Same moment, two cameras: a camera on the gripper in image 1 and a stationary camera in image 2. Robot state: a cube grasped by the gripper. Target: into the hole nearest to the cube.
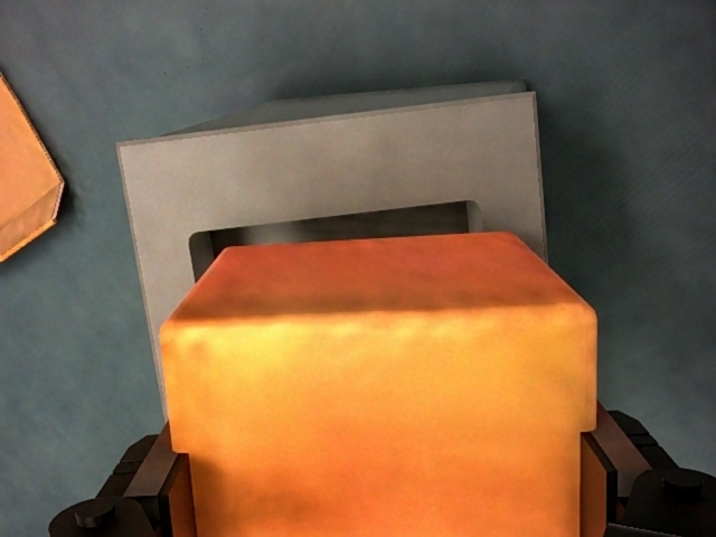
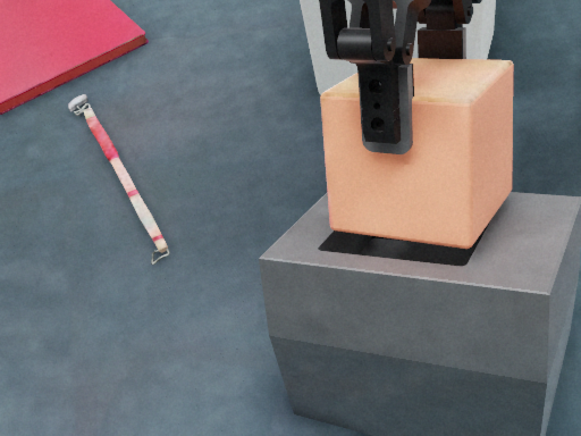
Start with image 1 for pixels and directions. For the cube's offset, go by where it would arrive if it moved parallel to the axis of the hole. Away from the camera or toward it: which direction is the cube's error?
Away from the camera.
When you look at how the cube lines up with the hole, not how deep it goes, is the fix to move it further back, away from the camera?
No
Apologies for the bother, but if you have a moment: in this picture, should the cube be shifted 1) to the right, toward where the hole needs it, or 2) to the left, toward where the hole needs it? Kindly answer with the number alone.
2
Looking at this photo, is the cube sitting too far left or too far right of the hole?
It's sitting too far right.
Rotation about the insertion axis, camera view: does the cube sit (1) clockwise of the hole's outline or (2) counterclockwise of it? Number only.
1
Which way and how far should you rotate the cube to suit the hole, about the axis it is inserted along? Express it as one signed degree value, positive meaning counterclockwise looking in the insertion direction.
+3°
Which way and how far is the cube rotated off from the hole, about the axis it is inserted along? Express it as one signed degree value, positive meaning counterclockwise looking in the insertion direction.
-3°
